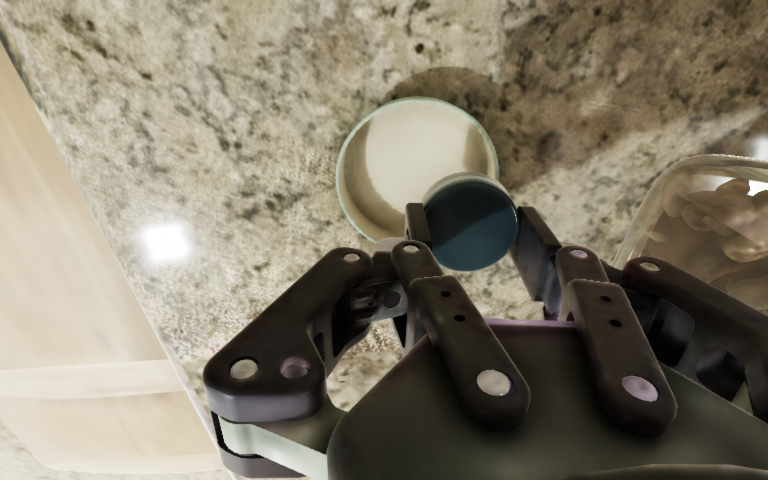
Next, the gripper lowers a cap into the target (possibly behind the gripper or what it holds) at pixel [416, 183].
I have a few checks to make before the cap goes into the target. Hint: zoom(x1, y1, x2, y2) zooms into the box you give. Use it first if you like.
zoom(200, 0, 630, 430)
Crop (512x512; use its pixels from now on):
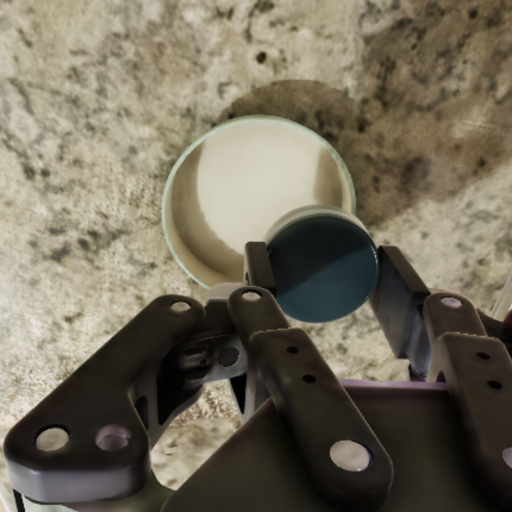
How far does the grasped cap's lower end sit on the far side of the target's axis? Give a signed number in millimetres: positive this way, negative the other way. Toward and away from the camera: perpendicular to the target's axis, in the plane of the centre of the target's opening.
14.0
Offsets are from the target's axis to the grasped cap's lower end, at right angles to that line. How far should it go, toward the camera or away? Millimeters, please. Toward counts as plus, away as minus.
+14.0 mm
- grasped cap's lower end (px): (314, 257)
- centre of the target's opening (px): (257, 218)
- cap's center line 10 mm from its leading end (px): (318, 270)
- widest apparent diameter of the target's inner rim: 187 px
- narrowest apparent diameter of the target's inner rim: 174 px
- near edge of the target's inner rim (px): (234, 125)
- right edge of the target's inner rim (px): (351, 194)
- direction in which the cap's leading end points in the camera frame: [0.05, -0.47, 0.88]
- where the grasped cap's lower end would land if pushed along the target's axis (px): (308, 241)
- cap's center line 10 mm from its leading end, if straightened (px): (318, 270)
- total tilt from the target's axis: 1 degree
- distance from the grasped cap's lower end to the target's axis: 21.9 mm
